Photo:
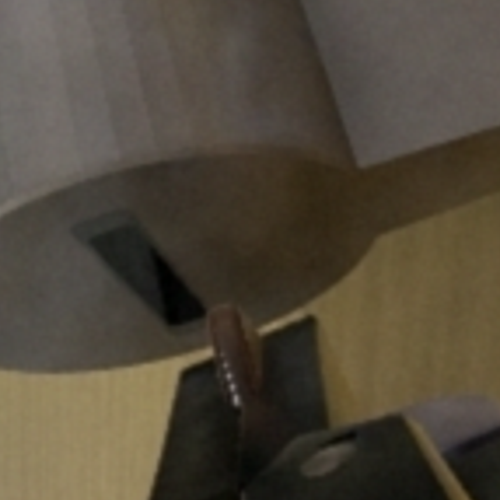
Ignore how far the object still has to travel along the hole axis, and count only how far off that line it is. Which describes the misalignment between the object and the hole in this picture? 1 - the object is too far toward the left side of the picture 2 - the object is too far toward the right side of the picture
2
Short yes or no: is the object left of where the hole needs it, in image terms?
No
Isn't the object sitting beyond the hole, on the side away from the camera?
Yes
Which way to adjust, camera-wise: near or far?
Near.
